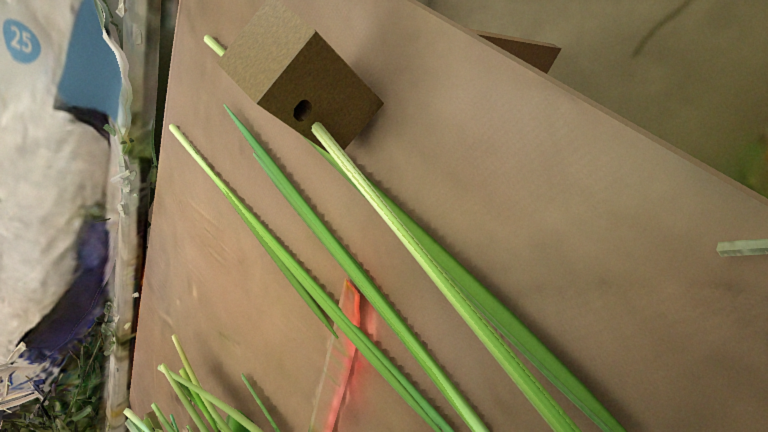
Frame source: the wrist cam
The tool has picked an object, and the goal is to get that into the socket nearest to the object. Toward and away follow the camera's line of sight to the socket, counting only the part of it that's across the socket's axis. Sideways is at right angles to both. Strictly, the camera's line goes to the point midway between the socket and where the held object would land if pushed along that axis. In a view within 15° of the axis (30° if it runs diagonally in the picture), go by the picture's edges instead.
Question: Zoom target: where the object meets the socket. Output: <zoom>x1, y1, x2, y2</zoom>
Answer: <zoom>270, 60, 390, 180</zoom>
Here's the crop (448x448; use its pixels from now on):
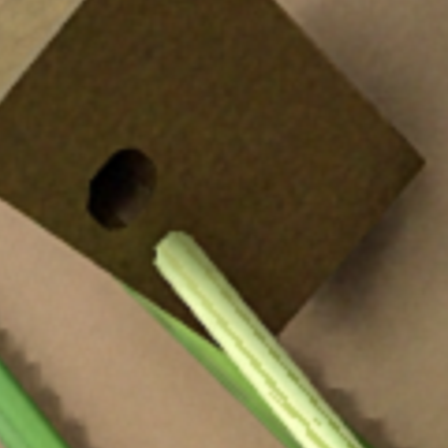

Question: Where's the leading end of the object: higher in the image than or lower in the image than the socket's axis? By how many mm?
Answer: lower, 0.8 mm

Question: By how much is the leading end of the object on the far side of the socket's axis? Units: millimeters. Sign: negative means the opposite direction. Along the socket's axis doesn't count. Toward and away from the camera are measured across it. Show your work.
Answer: Leading end at (170, 248), socket at (122, 189)
Gap along the axis ≈ 1.0 mm
Pushed straight in, it lands at (165, 242)
Its miss has a component of 67.6 px further from the camera
Scale that way ≈ 7.4 px/mm
Offset = 67.6 / 7.4 = 9.1 mm
=> 9.1

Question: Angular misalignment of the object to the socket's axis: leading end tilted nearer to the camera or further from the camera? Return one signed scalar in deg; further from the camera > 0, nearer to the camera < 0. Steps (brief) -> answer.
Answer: Leading end at (170, 248)
20 mm back along its center line: (259, 356)
If it were straight, that would be at (290, 364)
The difference has a component of 24.8 px nearer to the camera
At about 6.71 px/mm, that's 24.8 / 6.71 = 3.7 mm
Its rear end leans asin(3.7 / 20) = 11° that way, so its leading end points further from the camera
=> 11
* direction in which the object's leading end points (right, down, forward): [-0.49, -0.60, 0.63]
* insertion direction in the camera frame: [-0.62, -0.62, 0.48]
